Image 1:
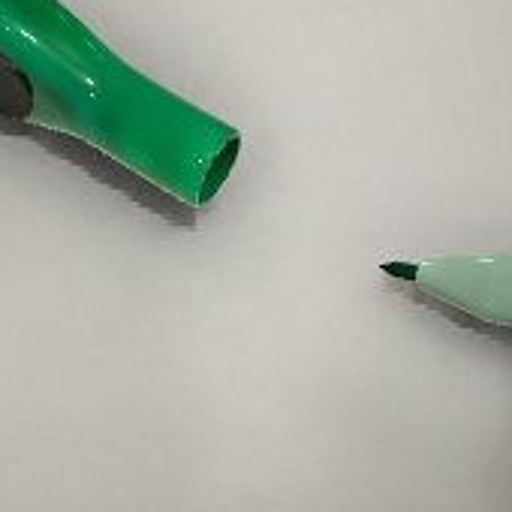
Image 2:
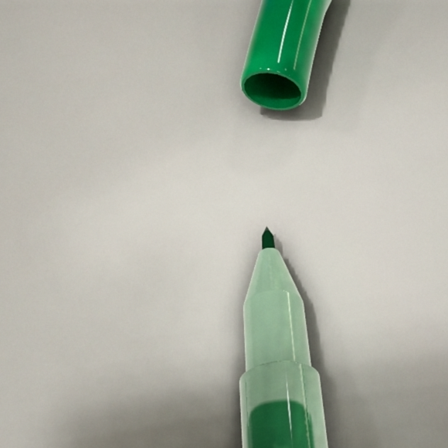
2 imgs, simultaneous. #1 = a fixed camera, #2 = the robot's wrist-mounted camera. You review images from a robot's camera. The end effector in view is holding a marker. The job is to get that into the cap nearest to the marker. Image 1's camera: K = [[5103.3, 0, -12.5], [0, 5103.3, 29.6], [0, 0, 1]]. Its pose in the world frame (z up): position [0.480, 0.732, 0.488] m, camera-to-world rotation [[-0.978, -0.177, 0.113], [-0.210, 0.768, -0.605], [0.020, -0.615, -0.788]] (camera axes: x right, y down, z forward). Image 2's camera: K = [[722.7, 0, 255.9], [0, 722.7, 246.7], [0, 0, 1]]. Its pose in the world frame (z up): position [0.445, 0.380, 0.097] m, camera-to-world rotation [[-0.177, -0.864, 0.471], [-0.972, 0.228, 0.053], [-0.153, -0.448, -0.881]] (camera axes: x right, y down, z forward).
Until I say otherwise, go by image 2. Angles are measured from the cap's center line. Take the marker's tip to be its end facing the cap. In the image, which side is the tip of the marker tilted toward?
Left
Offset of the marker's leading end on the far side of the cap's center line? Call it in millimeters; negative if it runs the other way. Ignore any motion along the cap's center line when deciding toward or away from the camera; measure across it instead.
+3.8
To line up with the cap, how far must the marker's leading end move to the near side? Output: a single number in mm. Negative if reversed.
+3.8
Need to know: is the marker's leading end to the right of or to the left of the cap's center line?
right
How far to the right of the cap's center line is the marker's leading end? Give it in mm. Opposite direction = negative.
+3.5
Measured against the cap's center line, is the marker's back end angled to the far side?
no
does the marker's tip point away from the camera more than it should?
yes
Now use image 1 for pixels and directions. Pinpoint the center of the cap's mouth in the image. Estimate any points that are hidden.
(218,170)
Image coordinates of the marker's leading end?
(377,265)
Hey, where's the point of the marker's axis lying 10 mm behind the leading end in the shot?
(460,280)
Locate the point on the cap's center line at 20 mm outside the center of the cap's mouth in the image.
(364,254)
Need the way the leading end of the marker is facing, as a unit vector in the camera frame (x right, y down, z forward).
[-0.95, -0.16, 0.29]
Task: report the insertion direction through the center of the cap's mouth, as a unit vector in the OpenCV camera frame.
[-0.83, -0.48, 0.30]
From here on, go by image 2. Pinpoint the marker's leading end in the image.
(266,226)
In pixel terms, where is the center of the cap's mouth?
(272,91)
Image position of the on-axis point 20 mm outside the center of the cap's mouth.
(246,204)
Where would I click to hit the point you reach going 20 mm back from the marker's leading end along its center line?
(276,345)
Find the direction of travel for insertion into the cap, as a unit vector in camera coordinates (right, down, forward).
[0.19, -0.90, 0.38]
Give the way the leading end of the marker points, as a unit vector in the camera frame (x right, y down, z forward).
[-0.06, -0.81, 0.59]
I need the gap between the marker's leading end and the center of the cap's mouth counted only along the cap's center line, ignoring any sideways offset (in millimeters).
20.9 mm
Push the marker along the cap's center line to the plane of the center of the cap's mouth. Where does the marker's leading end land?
(291,109)
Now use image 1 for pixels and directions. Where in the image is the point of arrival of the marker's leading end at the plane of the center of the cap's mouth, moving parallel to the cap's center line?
(226,178)
